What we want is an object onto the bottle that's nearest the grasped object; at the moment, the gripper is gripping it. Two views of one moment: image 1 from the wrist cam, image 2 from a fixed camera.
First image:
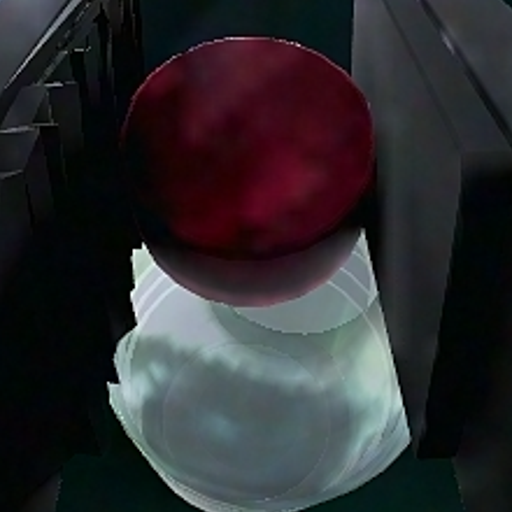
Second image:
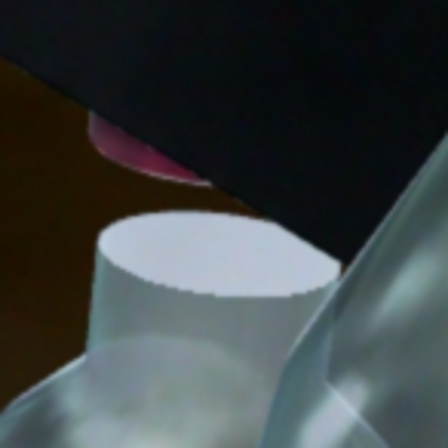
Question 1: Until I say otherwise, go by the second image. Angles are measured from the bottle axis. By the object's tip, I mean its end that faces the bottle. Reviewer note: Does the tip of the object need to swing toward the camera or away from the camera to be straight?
The tip needs to swing 4° away from the camera.

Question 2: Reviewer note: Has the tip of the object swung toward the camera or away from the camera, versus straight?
The tip has swung 4° toward the camera.

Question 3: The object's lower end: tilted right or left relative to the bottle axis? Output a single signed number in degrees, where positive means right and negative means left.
+1

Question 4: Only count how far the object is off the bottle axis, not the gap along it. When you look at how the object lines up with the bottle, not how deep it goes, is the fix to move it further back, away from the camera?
No

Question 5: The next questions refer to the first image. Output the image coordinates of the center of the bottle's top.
(298, 244)

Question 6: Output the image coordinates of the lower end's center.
(250, 201)

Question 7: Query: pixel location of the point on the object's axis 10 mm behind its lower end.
(248, 154)

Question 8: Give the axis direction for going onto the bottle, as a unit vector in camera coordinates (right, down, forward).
[-0.12, 0.56, 0.82]

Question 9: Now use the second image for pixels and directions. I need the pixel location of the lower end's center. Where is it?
(225, 156)

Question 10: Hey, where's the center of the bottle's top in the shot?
(219, 252)

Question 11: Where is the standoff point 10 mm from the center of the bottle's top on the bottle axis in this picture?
(231, 147)

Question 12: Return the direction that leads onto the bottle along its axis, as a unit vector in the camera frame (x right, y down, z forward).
[-0.11, 0.95, 0.28]

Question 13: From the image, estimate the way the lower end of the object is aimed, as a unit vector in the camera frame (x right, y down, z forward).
[-0.10, 0.97, 0.22]

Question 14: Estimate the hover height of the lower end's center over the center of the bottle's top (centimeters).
0.71

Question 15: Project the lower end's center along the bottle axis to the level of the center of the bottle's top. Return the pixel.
(217, 229)

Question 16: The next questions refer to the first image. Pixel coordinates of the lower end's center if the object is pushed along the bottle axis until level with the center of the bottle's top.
(247, 227)
